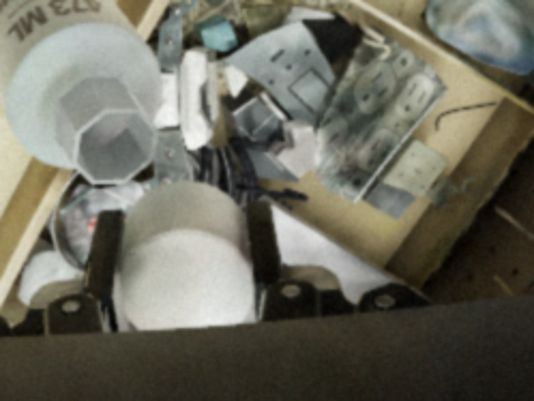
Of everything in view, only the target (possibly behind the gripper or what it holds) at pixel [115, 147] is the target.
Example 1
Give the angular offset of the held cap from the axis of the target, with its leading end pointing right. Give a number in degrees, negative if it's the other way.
16

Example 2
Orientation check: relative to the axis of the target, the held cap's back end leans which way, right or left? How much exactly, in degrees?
16 degrees left

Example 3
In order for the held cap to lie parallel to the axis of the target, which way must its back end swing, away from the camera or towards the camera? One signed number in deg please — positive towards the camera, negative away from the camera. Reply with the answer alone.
-19

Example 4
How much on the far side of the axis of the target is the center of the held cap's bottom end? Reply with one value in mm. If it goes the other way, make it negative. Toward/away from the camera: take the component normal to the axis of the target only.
7.0

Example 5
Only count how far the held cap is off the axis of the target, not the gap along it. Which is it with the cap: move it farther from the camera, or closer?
Move it closer to the camera, 7.0 mm.
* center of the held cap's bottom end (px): [185, 236]
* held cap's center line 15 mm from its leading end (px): [185, 267]
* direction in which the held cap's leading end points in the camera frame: [-0.09, -0.39, 0.91]
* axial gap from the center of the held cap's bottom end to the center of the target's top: 38.9 mm
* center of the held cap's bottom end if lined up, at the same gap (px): [163, 227]
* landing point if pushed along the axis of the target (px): [135, 157]
